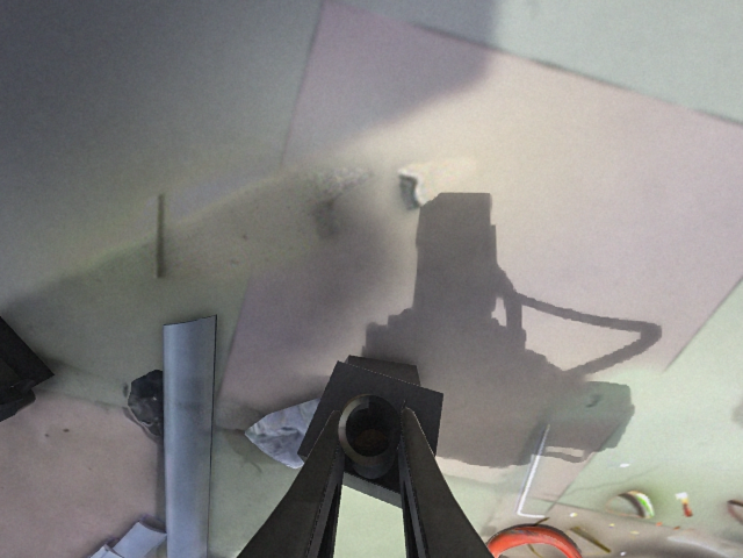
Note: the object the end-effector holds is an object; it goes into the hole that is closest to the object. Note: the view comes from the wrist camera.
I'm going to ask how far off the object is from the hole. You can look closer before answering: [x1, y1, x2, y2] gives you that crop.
[290, 340, 500, 550]
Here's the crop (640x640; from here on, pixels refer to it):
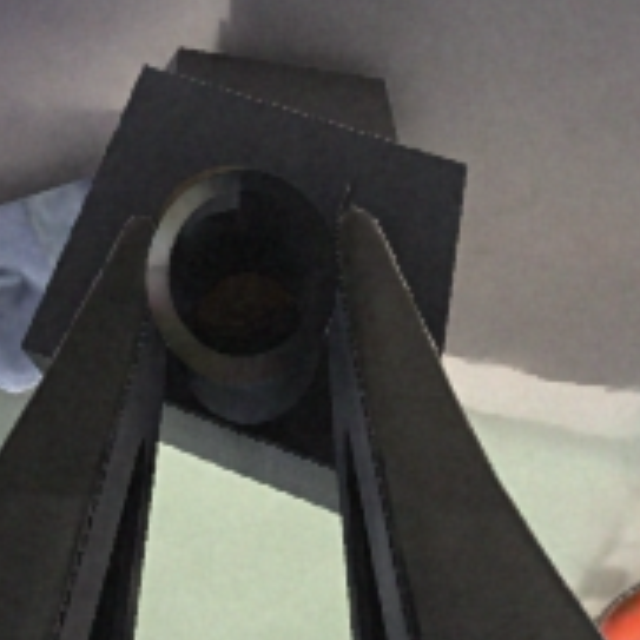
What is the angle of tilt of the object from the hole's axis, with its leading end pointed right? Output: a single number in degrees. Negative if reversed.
2
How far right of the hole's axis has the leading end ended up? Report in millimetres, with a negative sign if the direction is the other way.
2.8
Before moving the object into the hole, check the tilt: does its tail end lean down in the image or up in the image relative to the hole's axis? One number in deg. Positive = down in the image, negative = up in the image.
3
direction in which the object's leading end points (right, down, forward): [0.02, 0.65, 0.76]
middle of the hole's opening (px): [228, 246]
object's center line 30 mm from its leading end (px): [243, 281]
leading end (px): [248, 335]
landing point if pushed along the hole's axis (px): [248, 338]
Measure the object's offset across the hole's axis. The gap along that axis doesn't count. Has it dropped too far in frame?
Yes
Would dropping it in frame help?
No
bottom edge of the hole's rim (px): [227, 325]
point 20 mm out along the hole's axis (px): [228, 192]
